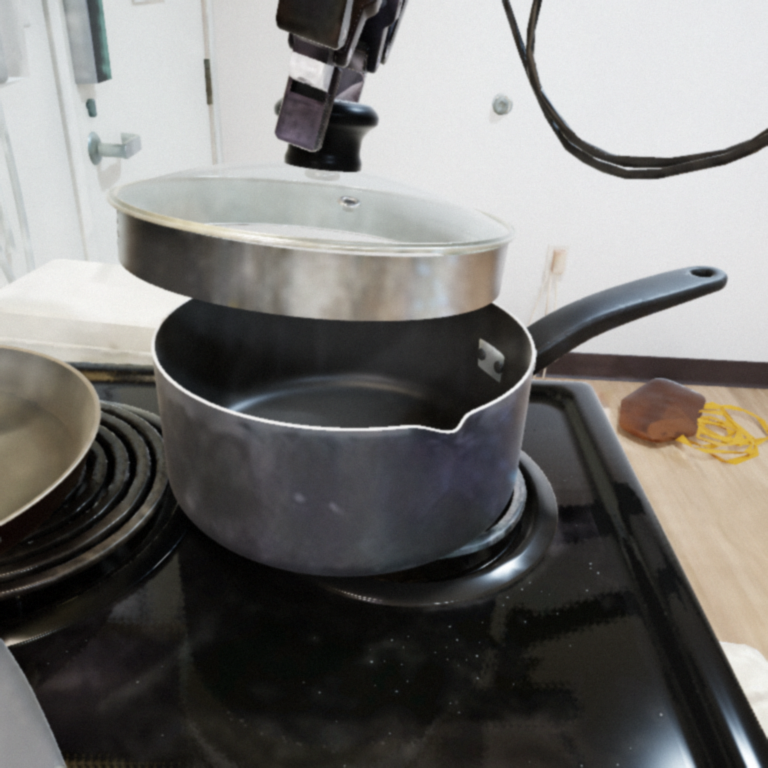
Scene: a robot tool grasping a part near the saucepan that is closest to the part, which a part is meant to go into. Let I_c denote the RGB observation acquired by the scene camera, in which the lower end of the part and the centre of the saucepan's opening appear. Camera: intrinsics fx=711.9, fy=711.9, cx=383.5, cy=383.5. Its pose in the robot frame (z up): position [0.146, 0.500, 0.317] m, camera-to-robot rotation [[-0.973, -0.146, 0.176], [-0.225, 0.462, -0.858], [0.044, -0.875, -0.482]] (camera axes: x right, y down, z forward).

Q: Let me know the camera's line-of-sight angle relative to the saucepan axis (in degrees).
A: 65
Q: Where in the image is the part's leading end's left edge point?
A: (125, 245)
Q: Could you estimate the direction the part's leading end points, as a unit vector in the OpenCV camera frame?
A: [-0.11, 0.92, 0.38]
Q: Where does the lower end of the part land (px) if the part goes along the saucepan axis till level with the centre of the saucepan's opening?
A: (315, 328)
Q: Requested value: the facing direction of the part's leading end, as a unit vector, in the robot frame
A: [0.04, 0.13, -0.99]
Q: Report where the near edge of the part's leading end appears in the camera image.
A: (312, 320)
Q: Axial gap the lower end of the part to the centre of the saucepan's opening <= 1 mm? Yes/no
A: no
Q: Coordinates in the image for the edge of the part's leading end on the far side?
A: (317, 229)
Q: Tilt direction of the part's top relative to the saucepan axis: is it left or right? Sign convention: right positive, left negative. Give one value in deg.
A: 4
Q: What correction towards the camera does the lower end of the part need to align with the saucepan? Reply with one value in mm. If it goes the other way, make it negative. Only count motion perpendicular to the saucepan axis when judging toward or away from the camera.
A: 5.4
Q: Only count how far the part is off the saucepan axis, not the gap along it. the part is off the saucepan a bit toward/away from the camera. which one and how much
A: away, 5.4 mm
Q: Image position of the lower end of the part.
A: (315, 264)
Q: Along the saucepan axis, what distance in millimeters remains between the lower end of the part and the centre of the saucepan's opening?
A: 37.2 mm
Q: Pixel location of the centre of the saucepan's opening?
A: (345, 332)
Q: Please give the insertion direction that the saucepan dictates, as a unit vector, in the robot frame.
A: [0.00, 0.00, -1.00]
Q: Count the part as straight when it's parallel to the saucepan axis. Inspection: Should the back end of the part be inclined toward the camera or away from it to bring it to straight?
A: The back end should be inclined 6° toward the camera.
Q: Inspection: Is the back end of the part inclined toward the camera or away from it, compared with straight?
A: The back end is inclined 6° away from the camera.
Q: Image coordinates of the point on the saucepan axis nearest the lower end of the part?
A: (346, 268)
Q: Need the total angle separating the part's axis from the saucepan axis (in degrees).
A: 8
